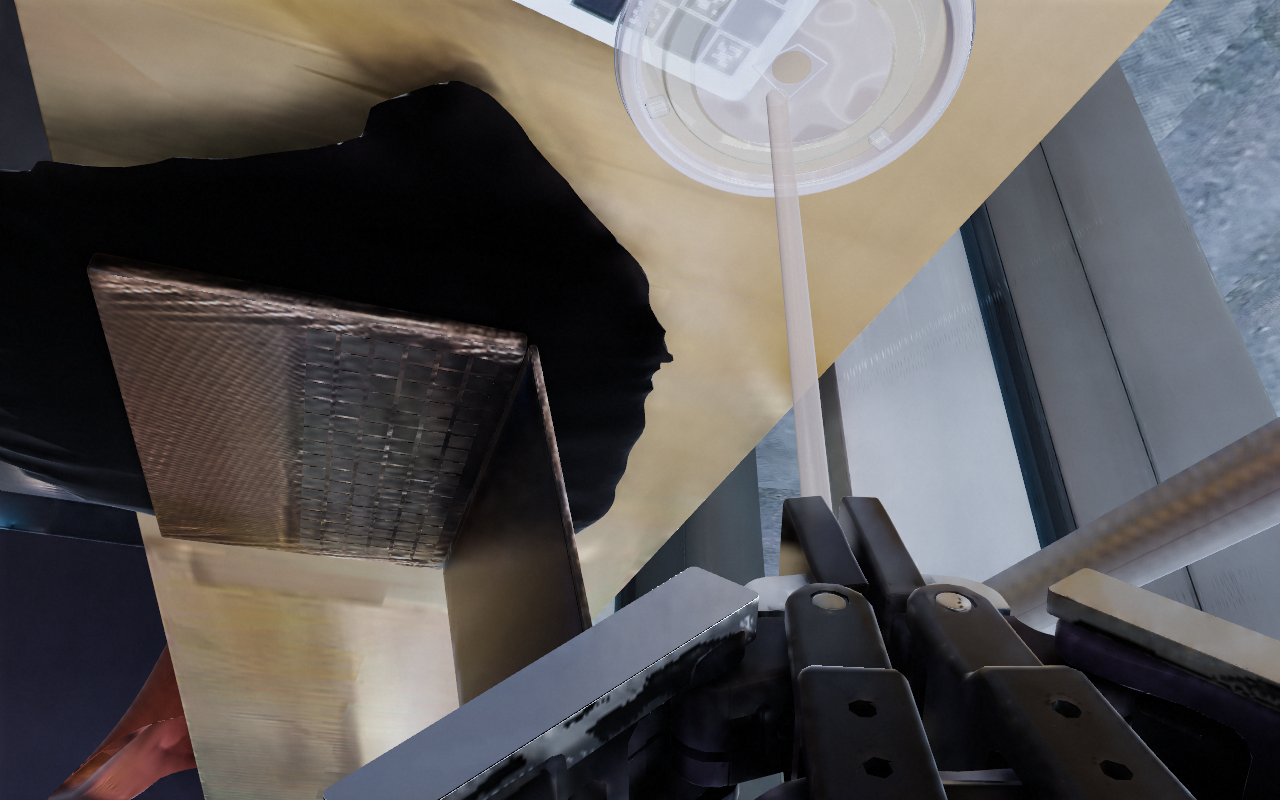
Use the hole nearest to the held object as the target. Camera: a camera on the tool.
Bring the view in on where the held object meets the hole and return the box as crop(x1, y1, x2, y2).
crop(700, 20, 880, 200)
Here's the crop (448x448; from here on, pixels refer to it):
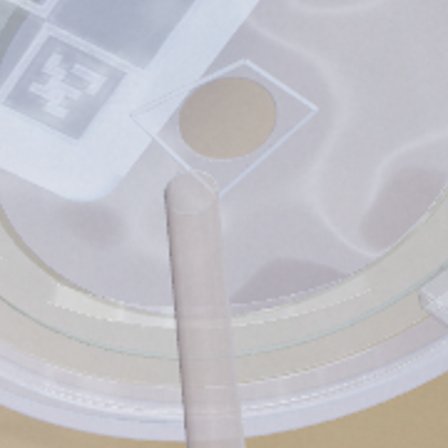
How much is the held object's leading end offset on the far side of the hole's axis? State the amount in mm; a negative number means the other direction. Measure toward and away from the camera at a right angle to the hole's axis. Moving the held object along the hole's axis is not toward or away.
-4
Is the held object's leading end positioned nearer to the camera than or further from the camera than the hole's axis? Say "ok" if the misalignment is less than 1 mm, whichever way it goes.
nearer
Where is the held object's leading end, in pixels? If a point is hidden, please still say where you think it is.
(190, 191)
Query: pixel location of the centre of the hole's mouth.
(217, 131)
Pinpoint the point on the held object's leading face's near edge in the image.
(187, 169)
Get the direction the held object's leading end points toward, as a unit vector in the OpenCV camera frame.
[0.02, -0.84, 0.55]
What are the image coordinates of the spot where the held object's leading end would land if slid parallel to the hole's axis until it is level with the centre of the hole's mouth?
(180, 106)
